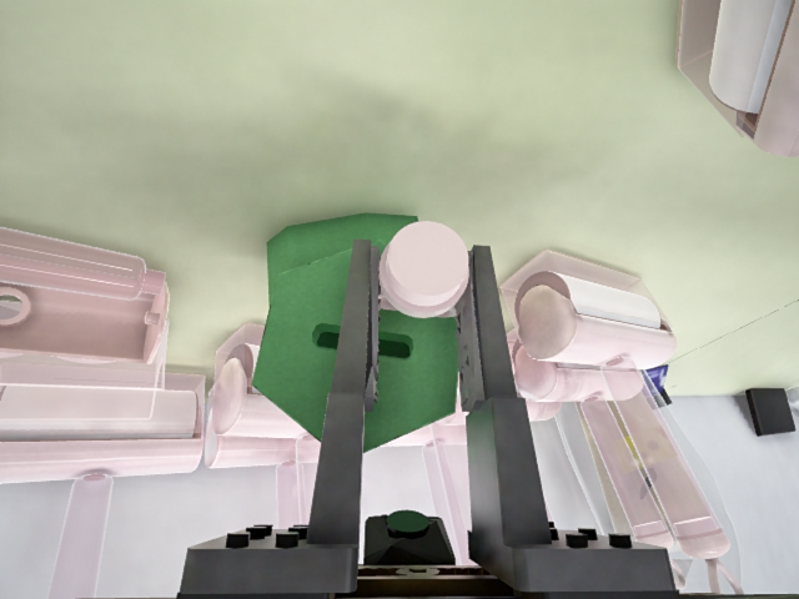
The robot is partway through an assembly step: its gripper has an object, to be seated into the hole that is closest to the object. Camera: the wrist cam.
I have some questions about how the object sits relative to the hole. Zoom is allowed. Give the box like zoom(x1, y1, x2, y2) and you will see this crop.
zoom(250, 160, 570, 480)
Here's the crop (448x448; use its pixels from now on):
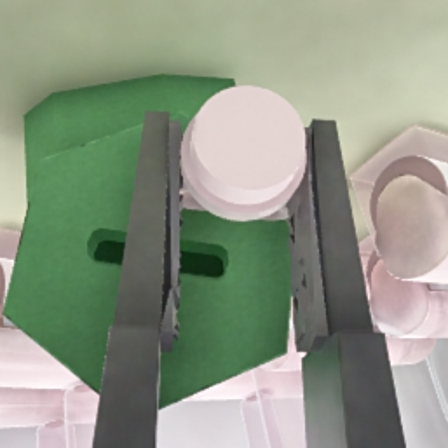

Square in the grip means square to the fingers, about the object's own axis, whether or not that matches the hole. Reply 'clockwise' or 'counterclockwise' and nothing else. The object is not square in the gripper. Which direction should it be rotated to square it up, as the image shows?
counterclockwise

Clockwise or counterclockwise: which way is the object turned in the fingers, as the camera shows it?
clockwise

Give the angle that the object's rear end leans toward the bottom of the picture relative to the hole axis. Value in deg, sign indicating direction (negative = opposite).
-1.0

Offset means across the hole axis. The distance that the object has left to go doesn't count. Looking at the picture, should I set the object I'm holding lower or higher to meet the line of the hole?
lower

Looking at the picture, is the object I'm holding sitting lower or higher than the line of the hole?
higher

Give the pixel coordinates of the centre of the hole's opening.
[158, 252]

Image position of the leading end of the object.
[225, 208]

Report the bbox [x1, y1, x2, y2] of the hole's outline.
[87, 228, 228, 277]

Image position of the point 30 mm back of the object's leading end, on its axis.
[242, 158]

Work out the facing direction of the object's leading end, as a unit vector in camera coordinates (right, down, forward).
[-0.07, 0.32, 0.94]

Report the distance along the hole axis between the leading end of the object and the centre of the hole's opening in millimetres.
Hard to tell when looking along the axis: roughly 5 to 20 mm. A side view would settle it.

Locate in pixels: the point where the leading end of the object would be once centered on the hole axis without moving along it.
[157, 243]

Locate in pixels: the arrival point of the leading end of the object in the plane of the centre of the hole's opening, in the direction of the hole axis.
[221, 219]

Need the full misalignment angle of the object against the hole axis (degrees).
1.1 deg
